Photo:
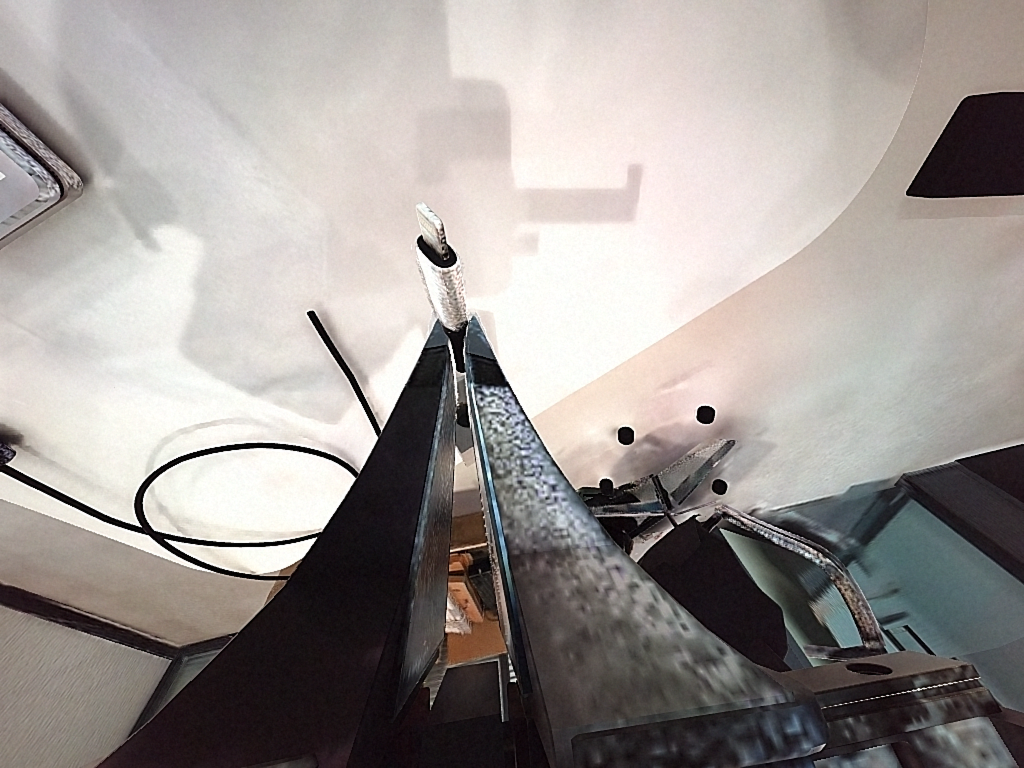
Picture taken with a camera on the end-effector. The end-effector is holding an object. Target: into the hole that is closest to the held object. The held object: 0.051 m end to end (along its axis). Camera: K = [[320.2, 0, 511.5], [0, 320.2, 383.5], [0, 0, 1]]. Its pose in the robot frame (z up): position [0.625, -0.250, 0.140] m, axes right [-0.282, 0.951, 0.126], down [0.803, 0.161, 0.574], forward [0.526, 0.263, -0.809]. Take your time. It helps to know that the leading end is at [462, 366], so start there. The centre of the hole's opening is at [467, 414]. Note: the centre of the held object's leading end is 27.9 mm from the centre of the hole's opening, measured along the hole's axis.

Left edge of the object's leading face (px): [455, 368]
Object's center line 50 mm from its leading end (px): [429, 218]
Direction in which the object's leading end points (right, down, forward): [-0.03, 0.43, 0.90]
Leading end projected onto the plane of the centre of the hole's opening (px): [470, 401]
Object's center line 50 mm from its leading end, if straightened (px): [431, 220]
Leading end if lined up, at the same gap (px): [458, 381]
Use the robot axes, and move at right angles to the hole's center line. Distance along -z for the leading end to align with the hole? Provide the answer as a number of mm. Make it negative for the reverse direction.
-4
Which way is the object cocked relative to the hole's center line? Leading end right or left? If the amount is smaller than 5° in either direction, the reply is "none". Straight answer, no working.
none
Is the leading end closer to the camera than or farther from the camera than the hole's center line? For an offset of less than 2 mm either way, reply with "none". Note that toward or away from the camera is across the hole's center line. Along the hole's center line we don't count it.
Farther
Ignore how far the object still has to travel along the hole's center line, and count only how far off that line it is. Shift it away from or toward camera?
Toward
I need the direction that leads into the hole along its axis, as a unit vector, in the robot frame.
[0.83, 0.27, -0.49]
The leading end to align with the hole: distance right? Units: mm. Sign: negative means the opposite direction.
-2
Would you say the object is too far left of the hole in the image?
No
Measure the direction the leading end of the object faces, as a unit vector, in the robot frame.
[0.83, 0.28, -0.49]
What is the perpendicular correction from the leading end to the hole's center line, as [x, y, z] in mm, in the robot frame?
[2.7, -0.6, 4.3]
